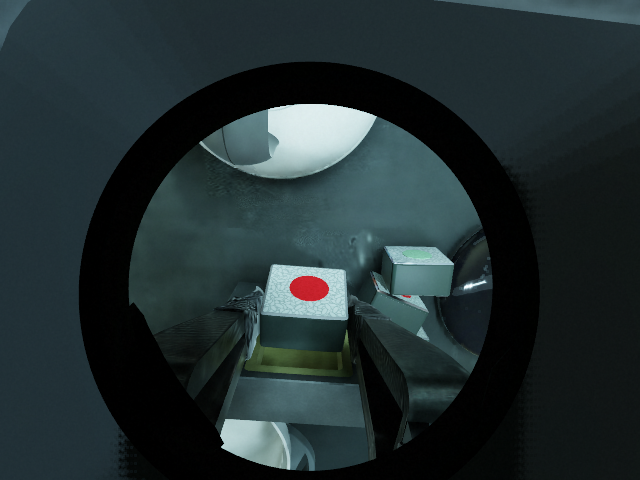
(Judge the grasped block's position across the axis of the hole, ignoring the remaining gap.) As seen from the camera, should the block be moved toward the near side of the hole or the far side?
far

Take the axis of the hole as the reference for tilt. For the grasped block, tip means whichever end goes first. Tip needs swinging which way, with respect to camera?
Toward the camera.

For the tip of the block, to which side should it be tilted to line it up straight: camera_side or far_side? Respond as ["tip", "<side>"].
["tip", "camera_side"]
